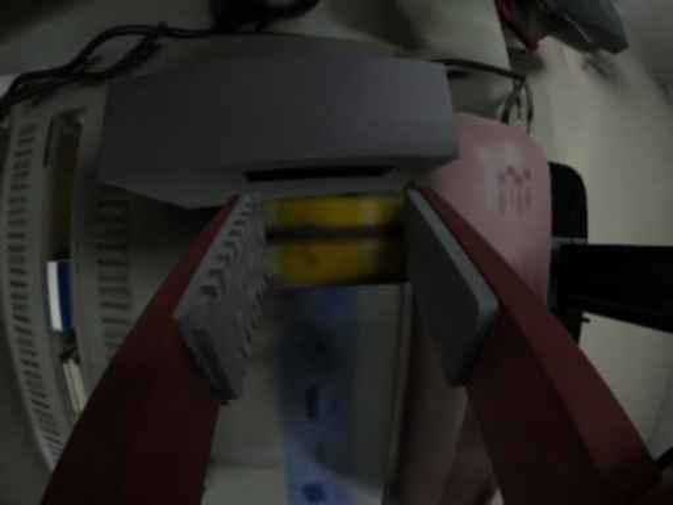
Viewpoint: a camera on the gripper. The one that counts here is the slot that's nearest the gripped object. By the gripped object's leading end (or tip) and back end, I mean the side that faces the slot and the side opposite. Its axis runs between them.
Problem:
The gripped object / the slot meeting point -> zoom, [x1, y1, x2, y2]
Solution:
[150, 40, 470, 360]
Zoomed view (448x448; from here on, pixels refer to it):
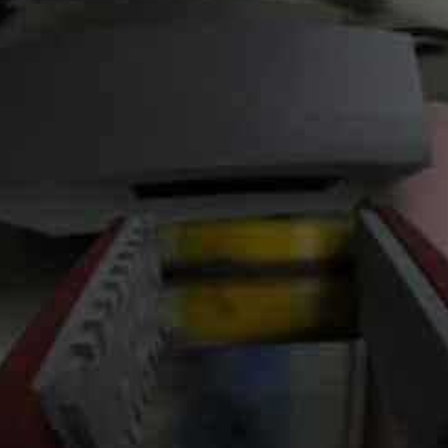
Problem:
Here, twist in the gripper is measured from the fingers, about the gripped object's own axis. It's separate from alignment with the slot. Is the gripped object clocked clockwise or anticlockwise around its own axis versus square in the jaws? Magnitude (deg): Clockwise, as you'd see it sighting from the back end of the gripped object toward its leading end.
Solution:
anticlockwise, 3°
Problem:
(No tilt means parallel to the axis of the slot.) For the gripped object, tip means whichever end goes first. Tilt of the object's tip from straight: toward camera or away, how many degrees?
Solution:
Away, 4°
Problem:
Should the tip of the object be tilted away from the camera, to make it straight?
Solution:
No
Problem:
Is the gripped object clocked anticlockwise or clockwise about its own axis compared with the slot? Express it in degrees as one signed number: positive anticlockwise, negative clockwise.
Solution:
9
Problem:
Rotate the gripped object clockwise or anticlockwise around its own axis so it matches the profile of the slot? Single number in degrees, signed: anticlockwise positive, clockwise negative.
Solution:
-9
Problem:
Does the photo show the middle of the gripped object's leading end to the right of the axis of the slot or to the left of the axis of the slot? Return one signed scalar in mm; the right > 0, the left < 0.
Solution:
3.3
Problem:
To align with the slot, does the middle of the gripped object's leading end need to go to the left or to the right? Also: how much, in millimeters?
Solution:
left, 3.3 mm
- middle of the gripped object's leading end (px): (254, 221)
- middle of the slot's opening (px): (234, 186)
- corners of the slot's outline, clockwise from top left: (124, 184), (346, 175), (325, 191), (137, 200)
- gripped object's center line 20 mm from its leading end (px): (262, 330)
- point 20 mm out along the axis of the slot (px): (240, 294)
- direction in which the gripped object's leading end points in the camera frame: [-0.07, -1.00, 0.03]
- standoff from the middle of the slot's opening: 6.8 mm
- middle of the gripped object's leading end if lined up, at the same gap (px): (236, 222)
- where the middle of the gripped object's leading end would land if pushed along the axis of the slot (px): (252, 185)
